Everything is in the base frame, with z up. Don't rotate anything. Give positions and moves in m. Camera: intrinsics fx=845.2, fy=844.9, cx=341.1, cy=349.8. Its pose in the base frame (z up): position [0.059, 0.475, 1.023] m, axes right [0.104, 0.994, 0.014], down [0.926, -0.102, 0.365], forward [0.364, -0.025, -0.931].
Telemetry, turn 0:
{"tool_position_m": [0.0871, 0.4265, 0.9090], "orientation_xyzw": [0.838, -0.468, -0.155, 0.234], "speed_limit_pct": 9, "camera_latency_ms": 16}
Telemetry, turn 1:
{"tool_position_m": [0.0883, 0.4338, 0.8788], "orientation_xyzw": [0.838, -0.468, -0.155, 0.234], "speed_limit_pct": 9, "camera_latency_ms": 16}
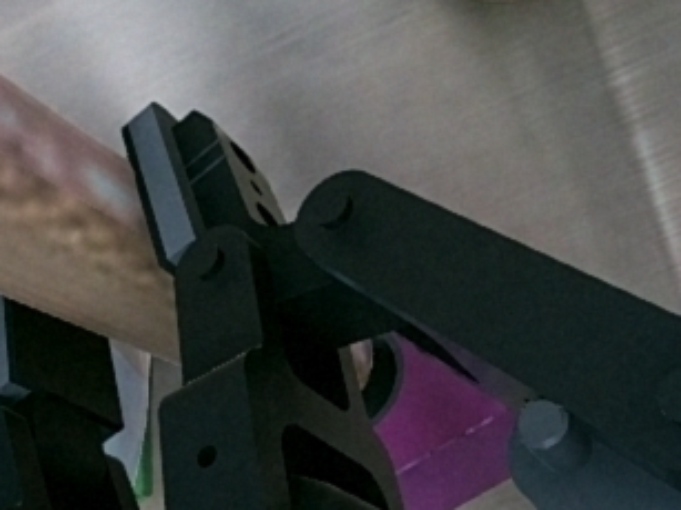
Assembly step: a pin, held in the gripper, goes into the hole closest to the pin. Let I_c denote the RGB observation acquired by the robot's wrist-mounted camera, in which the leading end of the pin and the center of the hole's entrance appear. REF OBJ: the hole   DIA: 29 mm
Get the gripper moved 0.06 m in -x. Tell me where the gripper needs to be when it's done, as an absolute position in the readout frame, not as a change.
[0.0283, 0.4338, 0.8788]

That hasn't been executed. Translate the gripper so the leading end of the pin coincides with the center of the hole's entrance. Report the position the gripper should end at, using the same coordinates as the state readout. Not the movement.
[0.0957, 0.4380, 0.8737]
